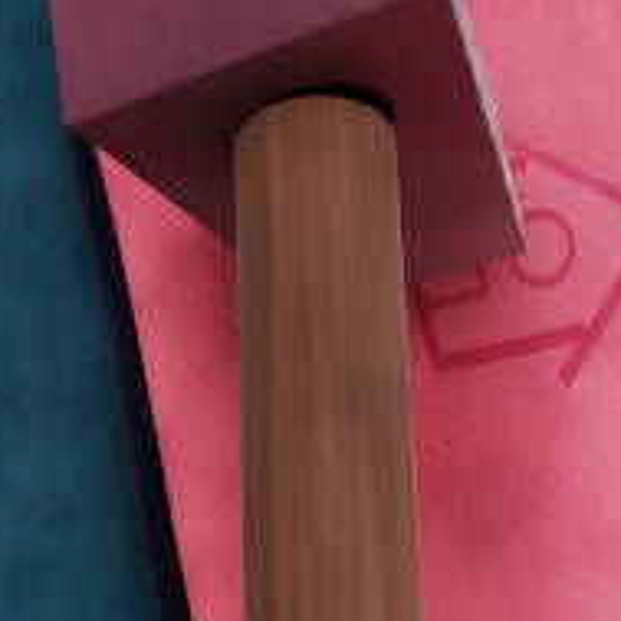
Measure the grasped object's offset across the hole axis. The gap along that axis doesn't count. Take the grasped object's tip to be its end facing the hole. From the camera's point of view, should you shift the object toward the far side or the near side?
The far side
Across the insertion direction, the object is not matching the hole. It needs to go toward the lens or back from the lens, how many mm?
Back from the lens, 3.7 mm.
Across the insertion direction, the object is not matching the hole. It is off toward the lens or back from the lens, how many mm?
Toward the lens, 3.7 mm.
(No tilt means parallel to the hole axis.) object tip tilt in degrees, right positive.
7
